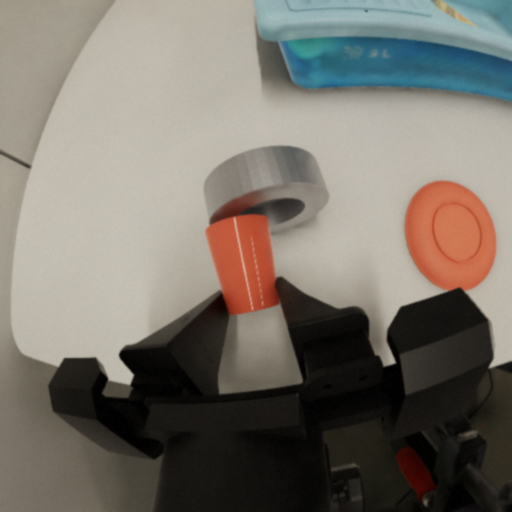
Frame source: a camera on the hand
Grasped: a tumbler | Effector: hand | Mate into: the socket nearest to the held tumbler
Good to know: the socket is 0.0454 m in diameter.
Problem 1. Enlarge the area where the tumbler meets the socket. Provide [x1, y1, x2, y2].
[110, 130, 340, 360]
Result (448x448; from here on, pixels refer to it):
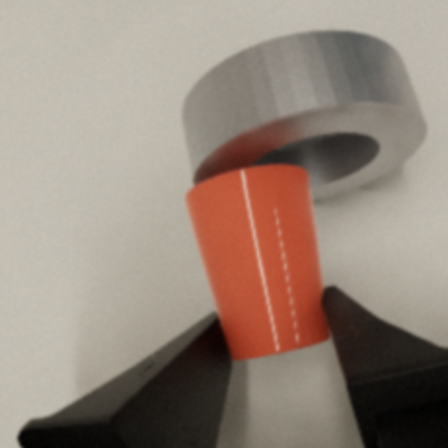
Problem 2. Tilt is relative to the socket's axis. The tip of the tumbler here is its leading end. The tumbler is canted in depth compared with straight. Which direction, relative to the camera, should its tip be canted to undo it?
Away from the camera
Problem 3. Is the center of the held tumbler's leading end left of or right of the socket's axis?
left
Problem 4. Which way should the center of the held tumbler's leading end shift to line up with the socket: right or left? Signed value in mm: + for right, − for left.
23
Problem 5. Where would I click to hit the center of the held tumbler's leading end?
(246, 187)
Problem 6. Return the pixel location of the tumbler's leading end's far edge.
(253, 201)
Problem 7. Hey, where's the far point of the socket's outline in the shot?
(314, 187)
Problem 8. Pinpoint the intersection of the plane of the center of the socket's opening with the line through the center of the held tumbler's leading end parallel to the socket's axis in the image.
(244, 179)
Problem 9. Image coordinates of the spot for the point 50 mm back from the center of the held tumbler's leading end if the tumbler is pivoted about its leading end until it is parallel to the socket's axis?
(280, 340)
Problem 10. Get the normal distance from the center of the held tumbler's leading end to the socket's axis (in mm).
23 mm
